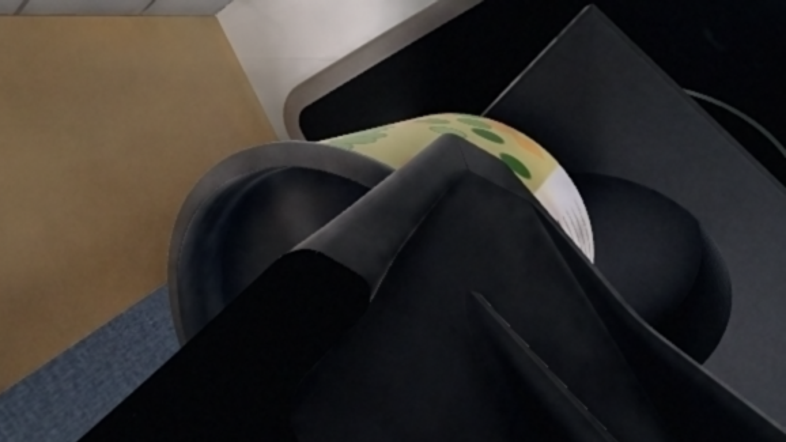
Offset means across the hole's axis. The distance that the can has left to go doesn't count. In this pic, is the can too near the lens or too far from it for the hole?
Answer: Too near
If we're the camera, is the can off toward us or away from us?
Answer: toward us
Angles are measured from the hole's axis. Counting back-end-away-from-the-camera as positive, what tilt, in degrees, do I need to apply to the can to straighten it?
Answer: 3.9 degrees
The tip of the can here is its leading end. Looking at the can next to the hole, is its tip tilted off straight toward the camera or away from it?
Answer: Its tip is tilted off away from the camera.
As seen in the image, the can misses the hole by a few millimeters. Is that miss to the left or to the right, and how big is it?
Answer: To the left, 28.7 mm
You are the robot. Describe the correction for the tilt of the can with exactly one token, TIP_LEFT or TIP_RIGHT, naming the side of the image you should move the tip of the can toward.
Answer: TIP_LEFT
